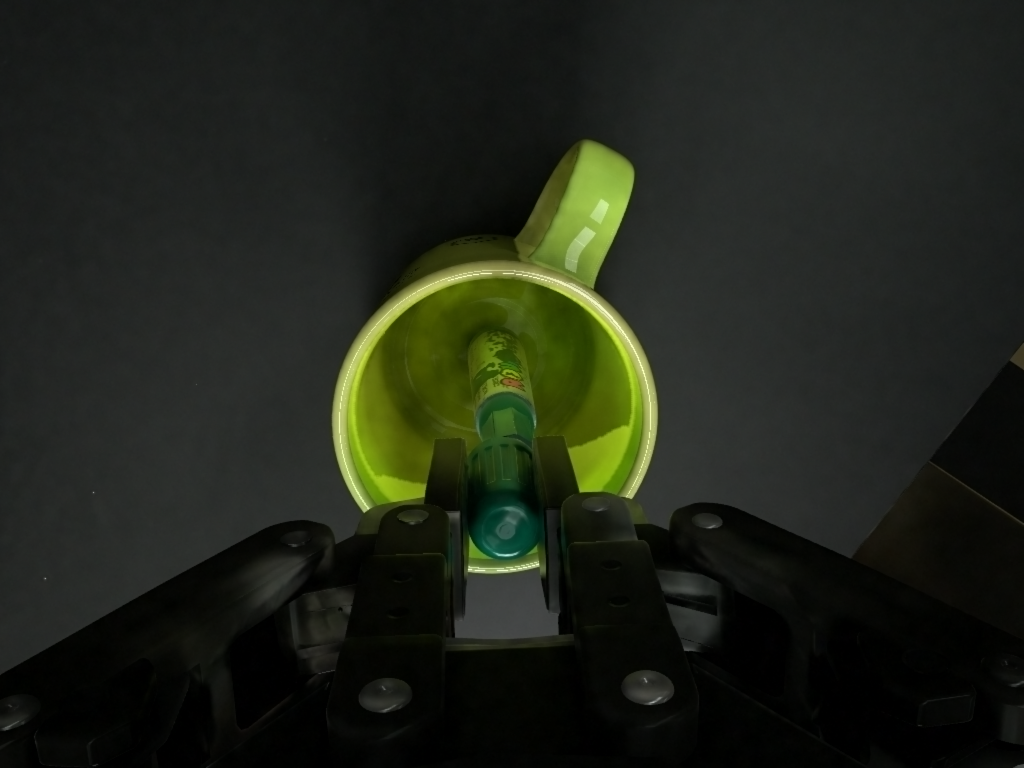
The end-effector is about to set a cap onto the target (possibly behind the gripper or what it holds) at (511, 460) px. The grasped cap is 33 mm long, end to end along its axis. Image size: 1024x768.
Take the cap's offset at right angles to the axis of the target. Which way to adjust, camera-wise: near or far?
Near.

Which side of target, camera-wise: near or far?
Far.

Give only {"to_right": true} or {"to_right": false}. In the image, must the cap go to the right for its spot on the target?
{"to_right": true}

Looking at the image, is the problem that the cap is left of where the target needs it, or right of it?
It's left of it.
